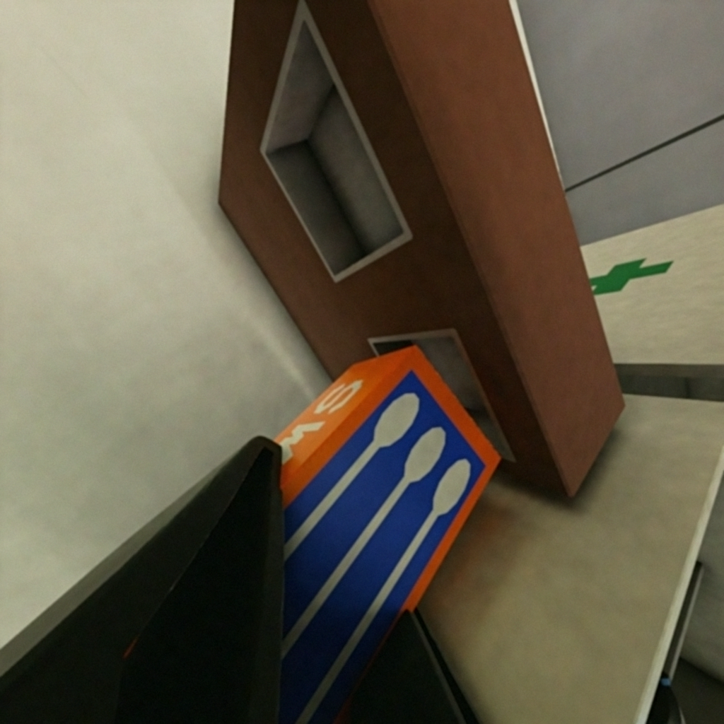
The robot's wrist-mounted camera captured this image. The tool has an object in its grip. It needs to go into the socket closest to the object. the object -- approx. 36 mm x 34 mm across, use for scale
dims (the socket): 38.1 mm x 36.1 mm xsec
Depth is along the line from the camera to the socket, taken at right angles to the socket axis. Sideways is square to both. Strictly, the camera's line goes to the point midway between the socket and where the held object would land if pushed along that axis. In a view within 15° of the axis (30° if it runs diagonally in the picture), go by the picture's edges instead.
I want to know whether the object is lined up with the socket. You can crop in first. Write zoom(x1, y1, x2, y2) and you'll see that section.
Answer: zoom(150, 180, 600, 630)
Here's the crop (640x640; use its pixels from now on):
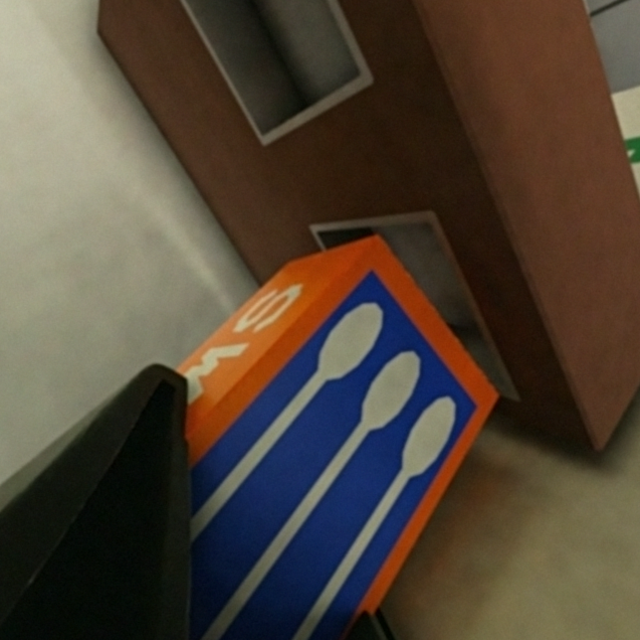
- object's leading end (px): (379, 319)
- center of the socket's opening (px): (400, 302)
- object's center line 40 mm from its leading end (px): (236, 493)
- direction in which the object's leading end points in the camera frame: [0.65, -0.63, 0.42]
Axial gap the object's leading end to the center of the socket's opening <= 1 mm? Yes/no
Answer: no
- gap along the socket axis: 8 mm
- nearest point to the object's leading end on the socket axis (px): (376, 325)
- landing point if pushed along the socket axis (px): (404, 295)
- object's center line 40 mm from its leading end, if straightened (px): (219, 473)
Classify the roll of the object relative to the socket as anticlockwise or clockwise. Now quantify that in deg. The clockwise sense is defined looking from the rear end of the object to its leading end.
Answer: anticlockwise, 9 degrees
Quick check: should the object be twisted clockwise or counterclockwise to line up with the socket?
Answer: clockwise
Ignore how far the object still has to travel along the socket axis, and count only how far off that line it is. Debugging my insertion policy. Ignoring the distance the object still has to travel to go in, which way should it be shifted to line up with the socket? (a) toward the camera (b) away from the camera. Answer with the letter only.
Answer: b
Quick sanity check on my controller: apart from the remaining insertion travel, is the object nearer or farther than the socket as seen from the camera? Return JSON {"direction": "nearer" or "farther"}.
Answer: {"direction": "nearer"}
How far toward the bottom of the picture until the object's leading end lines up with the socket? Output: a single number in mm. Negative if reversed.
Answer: 1
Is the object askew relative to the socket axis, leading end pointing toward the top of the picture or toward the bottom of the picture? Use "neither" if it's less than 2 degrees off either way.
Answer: up
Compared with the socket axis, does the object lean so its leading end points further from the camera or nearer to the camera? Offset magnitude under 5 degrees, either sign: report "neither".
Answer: neither
